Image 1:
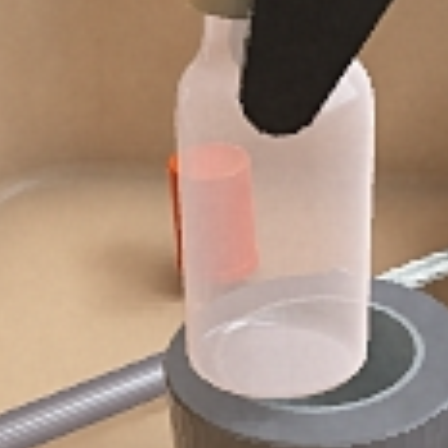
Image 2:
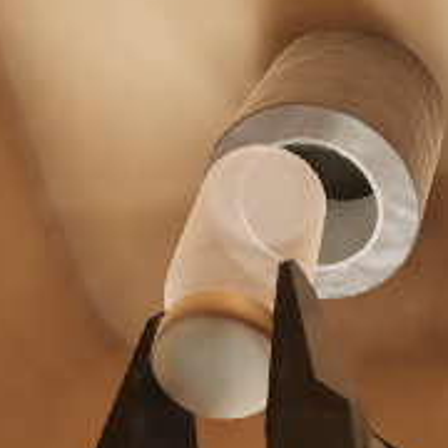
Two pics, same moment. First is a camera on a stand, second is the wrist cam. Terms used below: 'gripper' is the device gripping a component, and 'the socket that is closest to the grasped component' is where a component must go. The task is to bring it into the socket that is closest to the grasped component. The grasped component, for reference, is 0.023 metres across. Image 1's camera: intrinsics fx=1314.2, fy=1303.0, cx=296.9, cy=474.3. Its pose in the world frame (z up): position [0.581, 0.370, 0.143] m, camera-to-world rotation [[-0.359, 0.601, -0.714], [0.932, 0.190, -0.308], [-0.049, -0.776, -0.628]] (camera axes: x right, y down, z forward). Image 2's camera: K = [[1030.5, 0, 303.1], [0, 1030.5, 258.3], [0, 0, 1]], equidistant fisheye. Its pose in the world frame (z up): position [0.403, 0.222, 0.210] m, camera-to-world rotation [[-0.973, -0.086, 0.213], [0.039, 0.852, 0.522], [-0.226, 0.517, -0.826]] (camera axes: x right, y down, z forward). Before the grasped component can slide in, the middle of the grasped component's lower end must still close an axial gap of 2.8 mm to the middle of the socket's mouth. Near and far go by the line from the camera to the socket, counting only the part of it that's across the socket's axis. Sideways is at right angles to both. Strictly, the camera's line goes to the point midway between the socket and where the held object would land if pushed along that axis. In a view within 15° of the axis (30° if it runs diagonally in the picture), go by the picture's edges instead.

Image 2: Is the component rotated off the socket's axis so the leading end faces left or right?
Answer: Left
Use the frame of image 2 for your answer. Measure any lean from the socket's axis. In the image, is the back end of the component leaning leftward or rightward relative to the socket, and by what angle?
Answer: Rightward, 6°
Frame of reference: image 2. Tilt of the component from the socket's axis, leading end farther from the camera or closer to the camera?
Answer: Farther
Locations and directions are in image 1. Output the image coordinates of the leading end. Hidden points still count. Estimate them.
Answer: [277, 361]
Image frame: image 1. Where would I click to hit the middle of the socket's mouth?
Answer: [318, 350]
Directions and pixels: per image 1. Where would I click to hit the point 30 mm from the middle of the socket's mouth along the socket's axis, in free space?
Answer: [308, 143]
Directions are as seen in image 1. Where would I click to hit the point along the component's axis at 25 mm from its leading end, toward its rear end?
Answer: [275, 176]
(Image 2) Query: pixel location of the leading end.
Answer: [264, 197]
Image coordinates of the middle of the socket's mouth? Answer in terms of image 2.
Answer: [309, 206]
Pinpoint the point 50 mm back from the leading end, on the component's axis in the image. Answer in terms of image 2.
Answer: [218, 362]
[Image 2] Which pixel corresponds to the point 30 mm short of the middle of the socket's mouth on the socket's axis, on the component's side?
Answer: [268, 293]
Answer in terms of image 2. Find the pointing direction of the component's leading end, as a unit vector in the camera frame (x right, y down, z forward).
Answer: [0.10, -0.53, 0.84]
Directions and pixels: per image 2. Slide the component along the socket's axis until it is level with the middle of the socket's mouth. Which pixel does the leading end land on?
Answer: [268, 190]
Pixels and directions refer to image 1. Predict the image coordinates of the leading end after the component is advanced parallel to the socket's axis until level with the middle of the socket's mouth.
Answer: [278, 378]
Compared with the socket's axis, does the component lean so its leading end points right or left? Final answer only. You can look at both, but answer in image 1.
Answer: Left
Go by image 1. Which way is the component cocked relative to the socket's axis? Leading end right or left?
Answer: Left
